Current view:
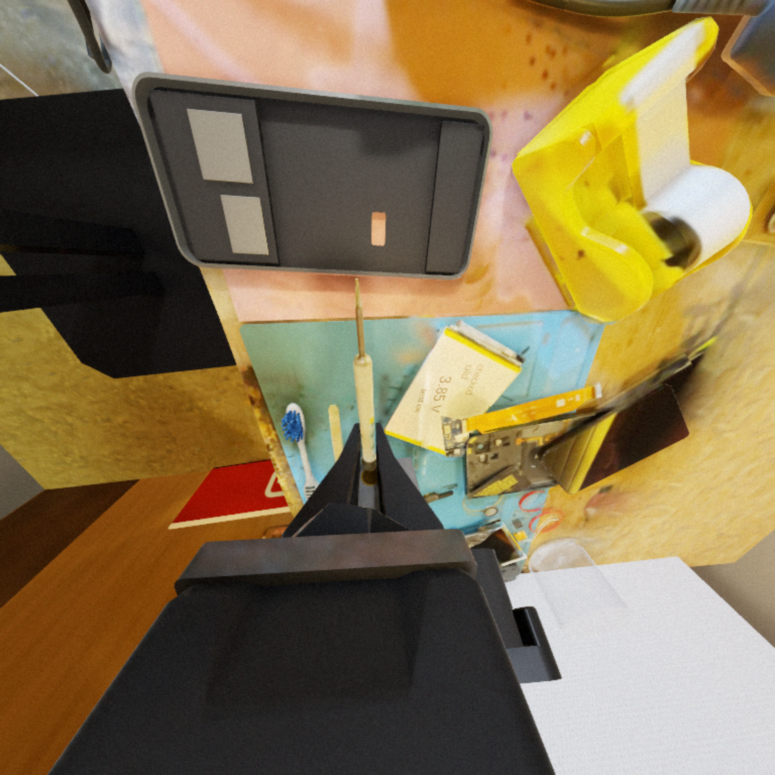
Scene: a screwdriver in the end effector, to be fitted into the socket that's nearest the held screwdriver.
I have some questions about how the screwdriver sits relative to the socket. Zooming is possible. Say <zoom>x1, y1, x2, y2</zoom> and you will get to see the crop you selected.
<zoom>320, 380, 430, 490</zoom>
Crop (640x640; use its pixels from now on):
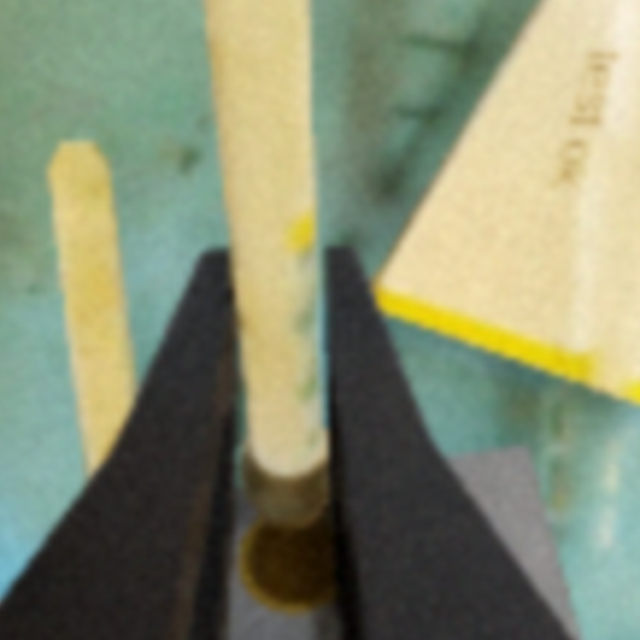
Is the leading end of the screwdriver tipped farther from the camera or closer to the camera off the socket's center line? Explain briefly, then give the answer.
If it were straight, the screwdriver would be seen about 31° from end-on
It's seen about 26° from end-on
Its back end leans 31 - 26 = 5° closer to the camera, so its leading end points farther from the camera
So: Farther
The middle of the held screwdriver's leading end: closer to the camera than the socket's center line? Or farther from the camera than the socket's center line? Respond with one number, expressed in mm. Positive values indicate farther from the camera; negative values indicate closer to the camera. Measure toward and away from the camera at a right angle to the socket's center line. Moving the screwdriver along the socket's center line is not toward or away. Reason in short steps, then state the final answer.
Leading end at [290, 495], socket at [298, 556]
Gap along the axis ≈ 3.7 mm
Pushed straight in, it lands at [291, 511]
Its miss has a component of 45.2 px farther from the camera
Scale that way ≈ 7.32 px/mm
Offset = 45.2 / 7.32 = 6.2 mm
So: 6.2
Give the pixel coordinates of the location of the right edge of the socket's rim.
[347, 549]
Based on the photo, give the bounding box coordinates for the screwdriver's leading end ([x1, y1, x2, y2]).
[251, 459, 328, 532]
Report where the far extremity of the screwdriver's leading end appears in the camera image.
[286, 459]
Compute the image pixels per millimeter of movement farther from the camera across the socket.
7.5
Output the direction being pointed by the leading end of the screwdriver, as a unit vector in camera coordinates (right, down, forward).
[-0.02, 0.70, 0.71]
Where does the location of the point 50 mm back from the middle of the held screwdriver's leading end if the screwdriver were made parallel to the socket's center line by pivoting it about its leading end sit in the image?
[264, 226]
